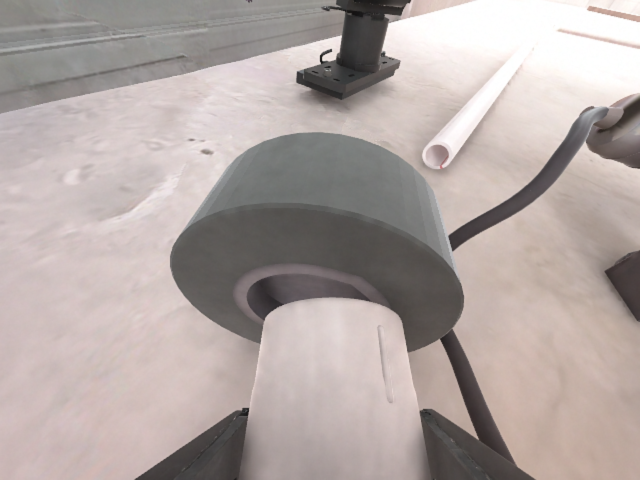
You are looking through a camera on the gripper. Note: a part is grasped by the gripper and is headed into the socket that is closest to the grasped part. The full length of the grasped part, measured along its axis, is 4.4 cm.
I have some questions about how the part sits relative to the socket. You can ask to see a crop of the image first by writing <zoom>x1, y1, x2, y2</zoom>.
<zoom>130, 160, 450, 480</zoom>
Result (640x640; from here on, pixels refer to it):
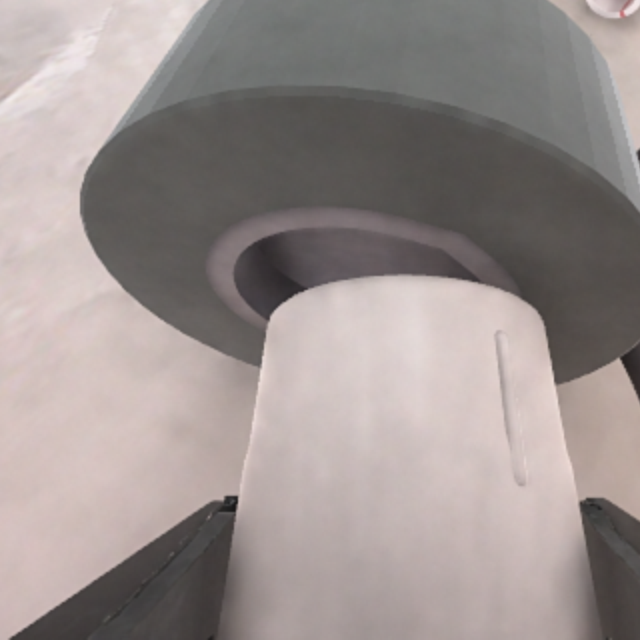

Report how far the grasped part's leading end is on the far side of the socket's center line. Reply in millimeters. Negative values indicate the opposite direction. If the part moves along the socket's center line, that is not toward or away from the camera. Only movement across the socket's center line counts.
-4

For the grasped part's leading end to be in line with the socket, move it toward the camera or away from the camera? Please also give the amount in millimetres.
away, 4 mm

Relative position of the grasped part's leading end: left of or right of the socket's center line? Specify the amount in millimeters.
right, 7 mm

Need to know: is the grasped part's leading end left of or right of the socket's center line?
right

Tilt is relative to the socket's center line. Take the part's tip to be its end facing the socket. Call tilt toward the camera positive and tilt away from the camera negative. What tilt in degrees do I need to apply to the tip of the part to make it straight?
-5°

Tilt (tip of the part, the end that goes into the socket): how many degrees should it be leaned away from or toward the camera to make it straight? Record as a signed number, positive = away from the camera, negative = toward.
5°

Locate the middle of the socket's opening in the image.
[361, 303]

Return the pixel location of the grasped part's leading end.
[404, 329]

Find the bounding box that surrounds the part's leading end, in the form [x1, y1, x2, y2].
[269, 271, 542, 366]

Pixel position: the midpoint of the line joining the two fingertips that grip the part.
[406, 544]

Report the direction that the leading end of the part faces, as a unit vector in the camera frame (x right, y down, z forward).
[0.02, -0.80, 0.61]

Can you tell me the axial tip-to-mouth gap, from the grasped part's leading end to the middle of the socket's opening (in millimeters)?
5 mm

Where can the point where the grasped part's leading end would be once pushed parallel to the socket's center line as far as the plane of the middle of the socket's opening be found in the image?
[407, 300]

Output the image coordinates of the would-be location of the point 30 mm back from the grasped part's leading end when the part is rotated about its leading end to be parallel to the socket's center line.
[377, 576]

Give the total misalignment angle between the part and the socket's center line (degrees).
8°
